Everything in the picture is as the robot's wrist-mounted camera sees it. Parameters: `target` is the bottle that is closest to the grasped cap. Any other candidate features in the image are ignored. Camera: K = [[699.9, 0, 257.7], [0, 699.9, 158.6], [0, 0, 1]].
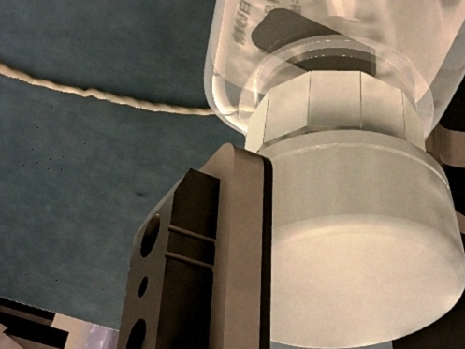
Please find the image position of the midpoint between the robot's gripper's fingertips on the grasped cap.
(337,245)
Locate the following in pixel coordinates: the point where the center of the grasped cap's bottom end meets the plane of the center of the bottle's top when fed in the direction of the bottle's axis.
(333,180)
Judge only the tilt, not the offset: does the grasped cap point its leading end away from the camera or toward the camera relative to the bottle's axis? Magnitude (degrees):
Toward, 4 degrees
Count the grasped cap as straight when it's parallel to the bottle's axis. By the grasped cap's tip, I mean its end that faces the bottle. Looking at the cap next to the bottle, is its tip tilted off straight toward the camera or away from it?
Its tip is tilted off toward the camera.
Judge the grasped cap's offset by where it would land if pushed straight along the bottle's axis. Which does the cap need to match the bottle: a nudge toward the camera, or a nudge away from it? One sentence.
It needs a nudge away from the camera.
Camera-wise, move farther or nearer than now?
Farther
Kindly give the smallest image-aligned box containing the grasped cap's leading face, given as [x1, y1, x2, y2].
[218, 128, 448, 266]
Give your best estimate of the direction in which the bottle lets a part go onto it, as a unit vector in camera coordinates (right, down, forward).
[0.10, -0.72, 0.68]
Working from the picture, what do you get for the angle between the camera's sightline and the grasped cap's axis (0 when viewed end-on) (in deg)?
54 degrees
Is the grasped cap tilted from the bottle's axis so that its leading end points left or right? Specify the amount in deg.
Left, 6 degrees
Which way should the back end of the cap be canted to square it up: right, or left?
It should be canted left.
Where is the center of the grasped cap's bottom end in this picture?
(332,206)
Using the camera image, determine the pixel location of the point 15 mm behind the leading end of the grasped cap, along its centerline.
(340,280)
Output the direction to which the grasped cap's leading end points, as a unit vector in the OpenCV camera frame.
[-0.02, -0.76, 0.65]
